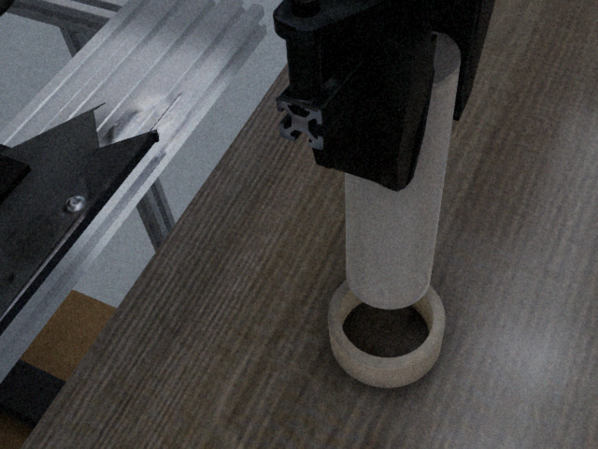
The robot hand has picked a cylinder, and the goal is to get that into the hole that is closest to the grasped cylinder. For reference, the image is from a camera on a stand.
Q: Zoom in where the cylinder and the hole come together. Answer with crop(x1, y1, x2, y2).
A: crop(270, 130, 570, 430)
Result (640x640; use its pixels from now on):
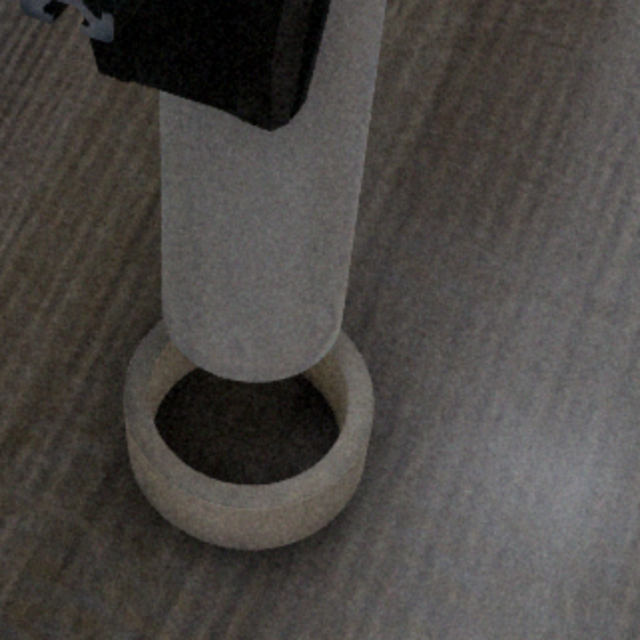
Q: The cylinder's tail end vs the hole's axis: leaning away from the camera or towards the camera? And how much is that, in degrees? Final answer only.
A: 5 degrees away
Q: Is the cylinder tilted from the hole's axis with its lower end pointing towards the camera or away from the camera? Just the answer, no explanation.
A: Towards
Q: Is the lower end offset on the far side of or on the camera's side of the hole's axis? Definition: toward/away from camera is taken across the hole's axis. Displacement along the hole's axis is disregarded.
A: Far side
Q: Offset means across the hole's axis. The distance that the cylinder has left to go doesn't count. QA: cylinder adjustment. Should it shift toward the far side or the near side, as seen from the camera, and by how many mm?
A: Near side, 12 mm
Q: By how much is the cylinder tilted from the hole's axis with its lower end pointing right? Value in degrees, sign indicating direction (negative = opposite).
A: 0
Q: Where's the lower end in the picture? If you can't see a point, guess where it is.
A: (251, 310)
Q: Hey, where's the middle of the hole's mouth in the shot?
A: (247, 394)
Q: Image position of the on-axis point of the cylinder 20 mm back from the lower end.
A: (256, 231)
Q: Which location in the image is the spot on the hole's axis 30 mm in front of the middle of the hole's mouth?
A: (252, 295)
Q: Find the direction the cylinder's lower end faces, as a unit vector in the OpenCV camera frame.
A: [0.06, 0.67, 0.74]
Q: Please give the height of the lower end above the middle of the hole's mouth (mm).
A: 7
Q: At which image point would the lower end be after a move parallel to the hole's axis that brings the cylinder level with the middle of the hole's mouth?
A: (250, 334)
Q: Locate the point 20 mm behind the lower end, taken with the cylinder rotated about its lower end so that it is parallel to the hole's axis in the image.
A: (255, 240)
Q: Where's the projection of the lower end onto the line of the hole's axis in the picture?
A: (249, 371)
